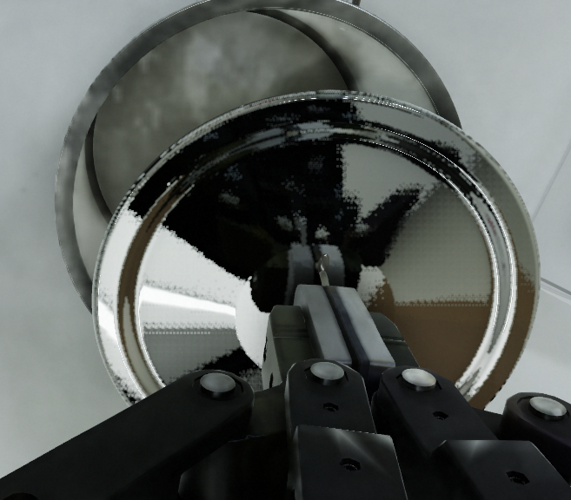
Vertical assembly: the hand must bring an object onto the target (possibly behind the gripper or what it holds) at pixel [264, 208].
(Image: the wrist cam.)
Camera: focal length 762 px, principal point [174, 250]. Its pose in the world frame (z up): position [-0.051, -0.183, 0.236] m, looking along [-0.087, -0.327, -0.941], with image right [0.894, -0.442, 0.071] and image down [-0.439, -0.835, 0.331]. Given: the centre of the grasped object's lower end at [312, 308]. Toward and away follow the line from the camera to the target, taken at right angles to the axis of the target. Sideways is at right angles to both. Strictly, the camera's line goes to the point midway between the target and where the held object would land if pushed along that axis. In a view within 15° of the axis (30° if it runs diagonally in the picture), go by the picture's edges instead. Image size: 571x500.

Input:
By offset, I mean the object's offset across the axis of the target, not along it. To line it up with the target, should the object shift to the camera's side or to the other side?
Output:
the camera's side

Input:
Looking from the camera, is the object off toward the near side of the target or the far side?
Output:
Far side

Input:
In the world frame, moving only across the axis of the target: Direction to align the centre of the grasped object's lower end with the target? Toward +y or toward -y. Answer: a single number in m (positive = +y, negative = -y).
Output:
0.0233

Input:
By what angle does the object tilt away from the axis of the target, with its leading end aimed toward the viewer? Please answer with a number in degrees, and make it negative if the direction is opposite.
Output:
2

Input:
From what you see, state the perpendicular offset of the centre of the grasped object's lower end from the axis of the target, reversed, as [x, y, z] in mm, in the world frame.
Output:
[0.5, 23.3, 0.0]

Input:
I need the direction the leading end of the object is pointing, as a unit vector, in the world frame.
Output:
[0.12, 0.04, -0.99]

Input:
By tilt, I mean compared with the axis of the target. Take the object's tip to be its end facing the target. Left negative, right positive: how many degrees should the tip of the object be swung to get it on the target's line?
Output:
-7°

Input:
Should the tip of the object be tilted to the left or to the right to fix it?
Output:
The tip should be tilted to the left.

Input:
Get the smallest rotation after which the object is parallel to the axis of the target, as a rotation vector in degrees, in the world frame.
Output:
[-2, 7, 0]
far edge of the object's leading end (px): [406, 458]
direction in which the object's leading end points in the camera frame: [0.02, -0.42, 0.91]
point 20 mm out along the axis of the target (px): [282, 235]
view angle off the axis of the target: 19 degrees
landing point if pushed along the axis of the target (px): [301, 291]
